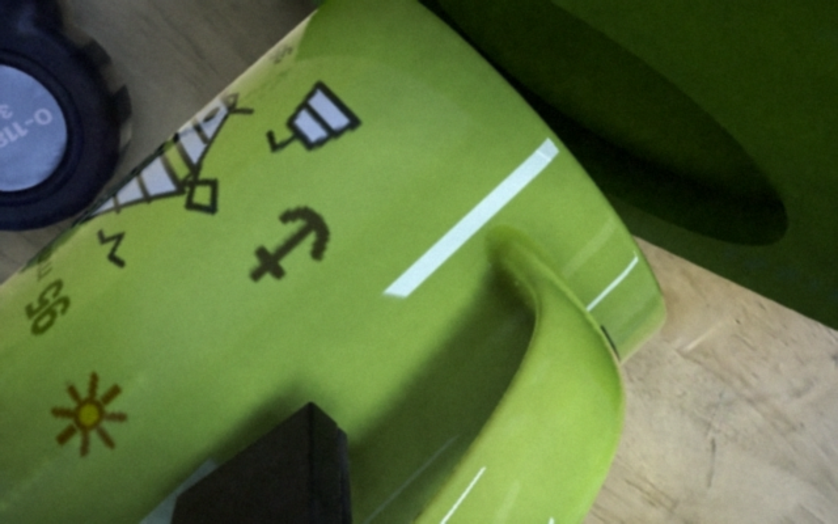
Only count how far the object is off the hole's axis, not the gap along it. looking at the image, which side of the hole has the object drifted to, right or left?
left

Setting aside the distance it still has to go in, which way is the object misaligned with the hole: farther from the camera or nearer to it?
Farther

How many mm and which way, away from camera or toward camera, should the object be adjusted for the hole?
4.3 mm toward the camera.

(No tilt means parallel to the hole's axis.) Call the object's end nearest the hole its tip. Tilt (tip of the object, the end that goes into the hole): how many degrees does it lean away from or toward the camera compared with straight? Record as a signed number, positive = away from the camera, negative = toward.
2°

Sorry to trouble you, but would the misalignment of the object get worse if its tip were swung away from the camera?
Yes

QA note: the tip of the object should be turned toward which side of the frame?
Left
